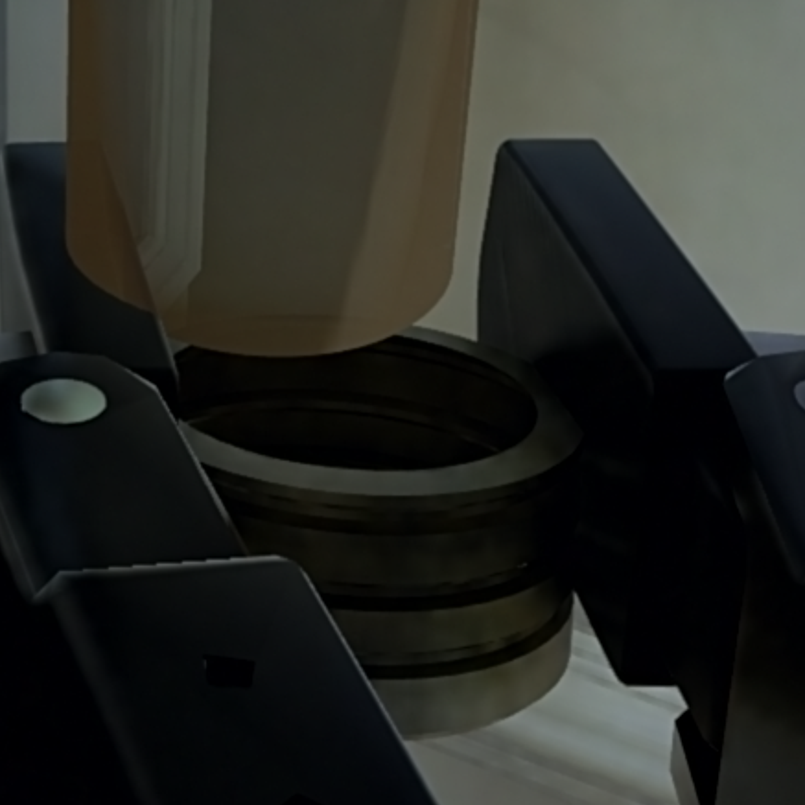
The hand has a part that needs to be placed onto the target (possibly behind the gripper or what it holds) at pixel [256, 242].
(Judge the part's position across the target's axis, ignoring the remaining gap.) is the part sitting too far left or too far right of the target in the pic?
too far right
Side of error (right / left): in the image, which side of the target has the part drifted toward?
Right
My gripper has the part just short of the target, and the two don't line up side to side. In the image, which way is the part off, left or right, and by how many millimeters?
Right, 6.2 mm
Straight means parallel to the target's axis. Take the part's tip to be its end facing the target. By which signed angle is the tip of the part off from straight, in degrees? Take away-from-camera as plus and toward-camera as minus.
+15°
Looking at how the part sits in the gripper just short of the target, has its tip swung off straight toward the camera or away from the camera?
Its tip has swung 15° away from the camera.
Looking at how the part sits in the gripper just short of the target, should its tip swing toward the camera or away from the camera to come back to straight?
Its tip should swing 15° toward the camera.
